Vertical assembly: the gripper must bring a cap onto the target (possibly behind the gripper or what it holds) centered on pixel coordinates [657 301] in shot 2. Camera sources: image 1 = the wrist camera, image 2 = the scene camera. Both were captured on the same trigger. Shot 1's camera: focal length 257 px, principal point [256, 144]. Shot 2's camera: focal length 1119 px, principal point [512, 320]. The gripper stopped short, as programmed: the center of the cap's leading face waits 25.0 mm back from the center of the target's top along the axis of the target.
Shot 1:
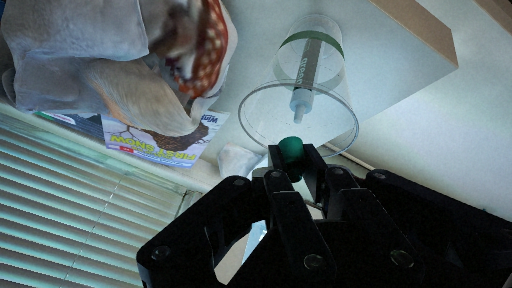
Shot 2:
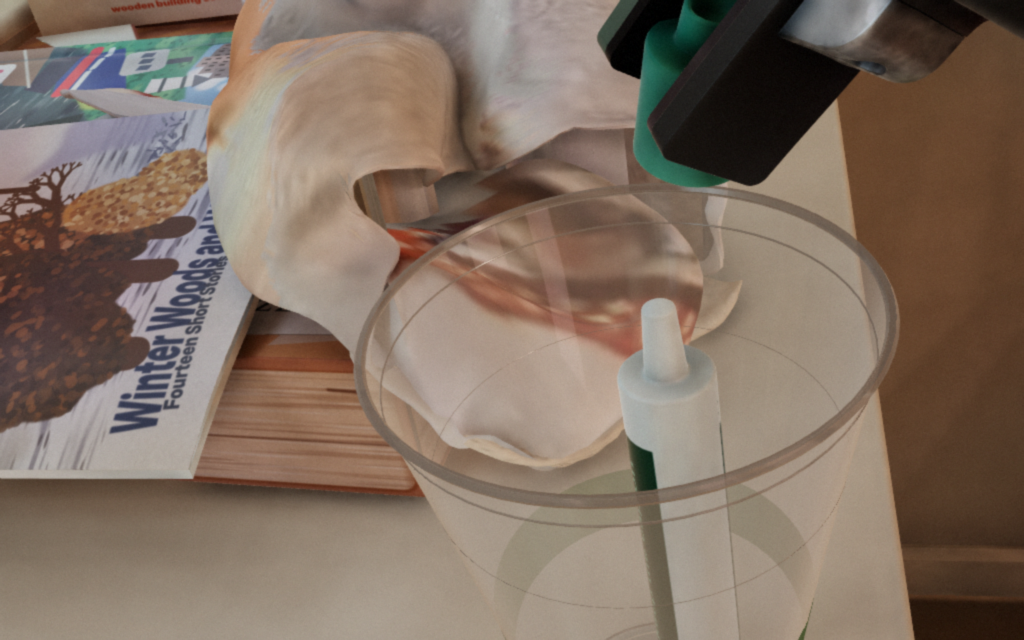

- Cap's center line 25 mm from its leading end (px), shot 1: [293, 175]
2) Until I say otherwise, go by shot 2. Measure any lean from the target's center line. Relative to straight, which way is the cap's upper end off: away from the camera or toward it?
Its upper end is off toward the camera.
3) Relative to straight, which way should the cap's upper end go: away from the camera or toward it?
Its upper end should go away from the camera.
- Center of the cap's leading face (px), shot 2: [688, 155]
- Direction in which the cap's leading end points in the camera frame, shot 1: [-0.01, -0.78, 0.62]
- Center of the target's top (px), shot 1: [297, 123]
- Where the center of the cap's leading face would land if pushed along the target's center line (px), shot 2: [698, 282]
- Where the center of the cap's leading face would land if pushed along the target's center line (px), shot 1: [296, 115]
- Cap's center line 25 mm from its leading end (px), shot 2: [715, 21]
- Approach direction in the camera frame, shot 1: [0.25, -0.83, 0.50]
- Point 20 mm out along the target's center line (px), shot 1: [292, 145]
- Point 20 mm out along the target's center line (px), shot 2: [647, 200]
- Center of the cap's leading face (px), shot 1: [289, 144]
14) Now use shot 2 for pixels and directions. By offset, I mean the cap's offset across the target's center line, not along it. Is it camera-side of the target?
No.
